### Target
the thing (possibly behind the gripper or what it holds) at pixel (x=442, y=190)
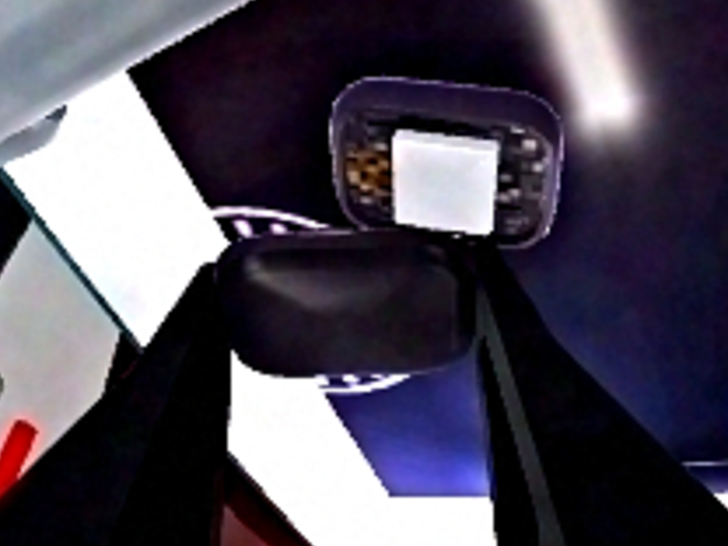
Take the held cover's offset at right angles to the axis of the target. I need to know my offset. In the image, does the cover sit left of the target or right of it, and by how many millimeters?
Left of it, 11.1 mm

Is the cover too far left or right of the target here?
left

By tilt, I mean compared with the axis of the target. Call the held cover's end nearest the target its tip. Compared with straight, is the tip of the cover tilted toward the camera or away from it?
The tip is tilted 4° away from the camera.

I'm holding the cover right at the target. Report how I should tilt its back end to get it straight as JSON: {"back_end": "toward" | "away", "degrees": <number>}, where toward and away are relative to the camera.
{"back_end": "away", "degrees": 4}

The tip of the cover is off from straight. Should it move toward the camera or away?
toward

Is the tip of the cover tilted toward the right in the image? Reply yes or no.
no

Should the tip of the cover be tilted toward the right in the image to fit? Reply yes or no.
yes

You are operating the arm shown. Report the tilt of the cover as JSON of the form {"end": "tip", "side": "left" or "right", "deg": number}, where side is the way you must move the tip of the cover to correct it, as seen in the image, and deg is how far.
{"end": "tip", "side": "right", "deg": 13}

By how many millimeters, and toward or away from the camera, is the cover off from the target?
5.6 mm toward the camera.

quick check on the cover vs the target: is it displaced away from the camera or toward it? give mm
toward the camera, 5.6 mm
